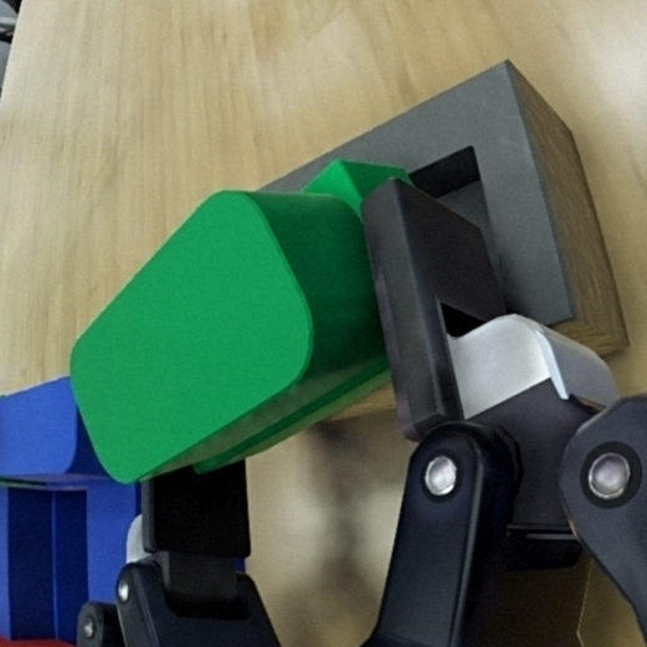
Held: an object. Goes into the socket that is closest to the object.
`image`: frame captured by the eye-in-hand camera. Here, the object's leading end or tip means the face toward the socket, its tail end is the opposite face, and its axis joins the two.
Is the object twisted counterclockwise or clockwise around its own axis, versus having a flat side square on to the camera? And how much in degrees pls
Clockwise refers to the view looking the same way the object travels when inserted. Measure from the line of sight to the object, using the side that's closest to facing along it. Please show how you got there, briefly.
Across its leading end, its midline runs from (289, 258) to (360, 398)
Square to the camera, that would run from (306, 249) to (341, 404)
So it's rolled about 18° counterclockwise
=> counterclockwise, 18 degrees
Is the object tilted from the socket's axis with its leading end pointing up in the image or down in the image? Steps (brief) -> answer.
Leading end at (323, 326)
30 mm back along its center line: (207, 351)
If it were straight, that would be at (203, 294)
The difference has a component of 51.4 px down in the image
At about 6.15 px/mm, that's 51.4 / 6.15 = 8.4 mm
Its tail end leans asin(8.4 / 30) = 16° that way, so its leading end points up in the image
=> up
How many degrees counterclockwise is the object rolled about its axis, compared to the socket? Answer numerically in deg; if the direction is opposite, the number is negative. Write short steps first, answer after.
Across its leading end, its midline runs from (289, 258) to (360, 398)
Matched to the socket, that would run from (302, 250) to (346, 403)
So it's rolled about 13° counterclockwise
=> 13
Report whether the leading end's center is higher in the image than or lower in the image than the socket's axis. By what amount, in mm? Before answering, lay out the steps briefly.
Leading end at (323, 326), socket at (355, 269)
Gap along the axis ≈ 9.9 mm
Pushed straight in, it lands at (355, 334)
Its miss has a component of 62.0 px down in the image
Scale that way ≈ 4.79 px/mm
Offset = 62.0 / 4.79 = 12.9 mm
=> lower, 12.9 mm
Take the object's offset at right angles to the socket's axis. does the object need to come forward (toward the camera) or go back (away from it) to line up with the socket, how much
back, 5.5 mm
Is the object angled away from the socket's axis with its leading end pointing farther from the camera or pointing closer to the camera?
farther
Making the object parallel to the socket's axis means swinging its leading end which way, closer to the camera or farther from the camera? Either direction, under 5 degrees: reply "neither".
closer
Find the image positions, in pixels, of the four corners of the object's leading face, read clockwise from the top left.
(205, 329), (401, 164), (491, 318), (261, 452)
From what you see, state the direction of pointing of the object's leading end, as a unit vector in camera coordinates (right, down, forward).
[0.64, -0.01, 0.77]
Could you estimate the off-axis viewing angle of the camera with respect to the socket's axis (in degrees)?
41 degrees
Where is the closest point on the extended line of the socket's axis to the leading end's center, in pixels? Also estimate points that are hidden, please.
(324, 258)
